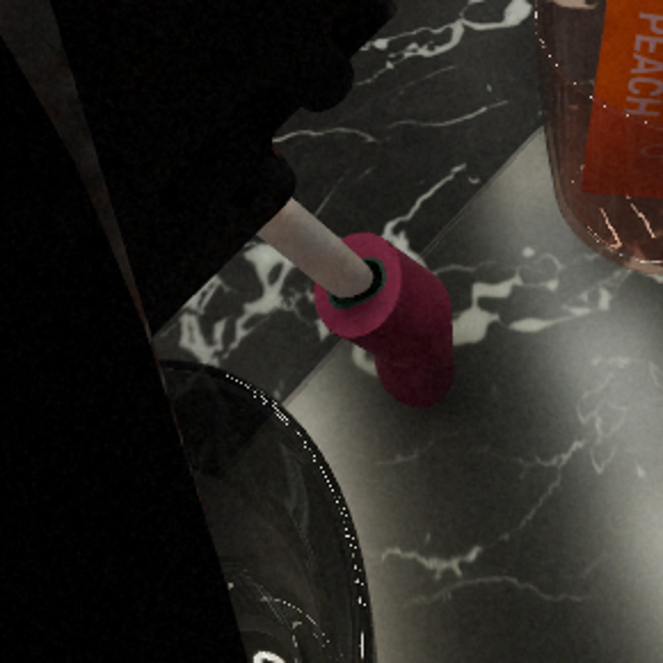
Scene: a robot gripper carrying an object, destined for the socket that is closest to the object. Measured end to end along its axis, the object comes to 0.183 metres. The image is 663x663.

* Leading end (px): [360, 289]

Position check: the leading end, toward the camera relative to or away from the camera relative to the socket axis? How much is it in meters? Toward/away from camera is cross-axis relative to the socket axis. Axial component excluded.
Toward, 0.0039 m

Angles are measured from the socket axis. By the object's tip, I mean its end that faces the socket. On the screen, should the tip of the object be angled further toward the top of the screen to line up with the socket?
Yes

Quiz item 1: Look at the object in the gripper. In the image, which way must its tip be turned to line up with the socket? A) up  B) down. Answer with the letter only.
A
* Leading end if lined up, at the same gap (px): [351, 280]
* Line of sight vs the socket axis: 36°
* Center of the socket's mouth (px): [356, 282]

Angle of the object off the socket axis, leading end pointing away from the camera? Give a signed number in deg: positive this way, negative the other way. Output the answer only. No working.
-6

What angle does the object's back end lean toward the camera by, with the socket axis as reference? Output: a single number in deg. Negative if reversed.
-6
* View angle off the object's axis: 41°
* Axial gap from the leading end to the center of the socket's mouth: 0.0023 m
